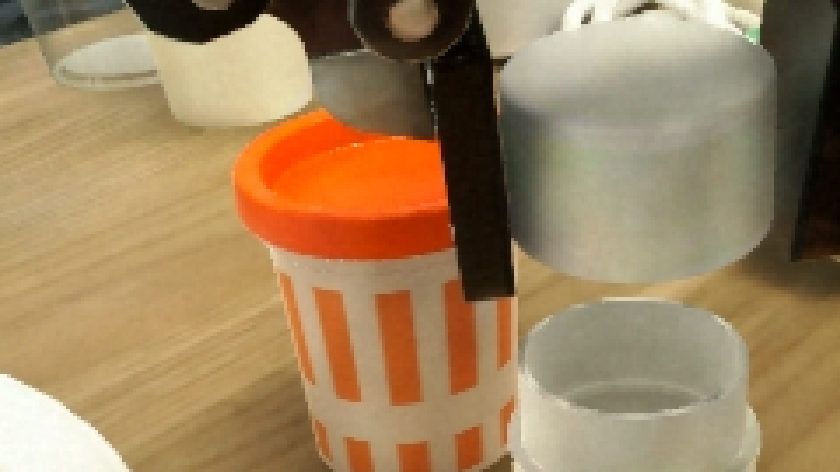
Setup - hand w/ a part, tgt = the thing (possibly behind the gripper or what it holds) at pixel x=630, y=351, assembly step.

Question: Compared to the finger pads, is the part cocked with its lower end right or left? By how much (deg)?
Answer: 0°
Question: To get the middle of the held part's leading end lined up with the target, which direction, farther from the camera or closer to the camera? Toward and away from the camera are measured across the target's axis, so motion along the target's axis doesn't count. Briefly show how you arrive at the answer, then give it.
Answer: Lower end at (637, 213), target at (630, 351)
Gap along the axis ≈ 18.1 mm
Pushed straight on, it lands at (640, 338)
Its miss has a component of 12.8 px farther from the camera
Scale that way ≈ 3.96 px/mm
Offset = 12.8 / 3.96 = 3.2 mm
=> Closer
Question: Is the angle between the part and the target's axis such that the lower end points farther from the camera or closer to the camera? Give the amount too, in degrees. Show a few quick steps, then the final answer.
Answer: Lower end at (637, 213)
20 mm back along its center line: (634, 63)
If it were straight, that would be at (634, 59)
The difference has a component of 4.2 px closer to the camera
At about 2.73 px/mm, that's 4.2 / 2.73 = 1.5 mm
Its tail end leans asin(1.5 / 20) = 4° that way, so its lower end points farther from the camera
=> 4° farther
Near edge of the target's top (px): (631, 416)
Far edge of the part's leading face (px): (636, 154)
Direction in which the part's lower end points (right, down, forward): [0.10, 0.84, 0.53]
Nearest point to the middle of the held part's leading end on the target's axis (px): (627, 225)
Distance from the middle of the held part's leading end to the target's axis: 3.5 mm
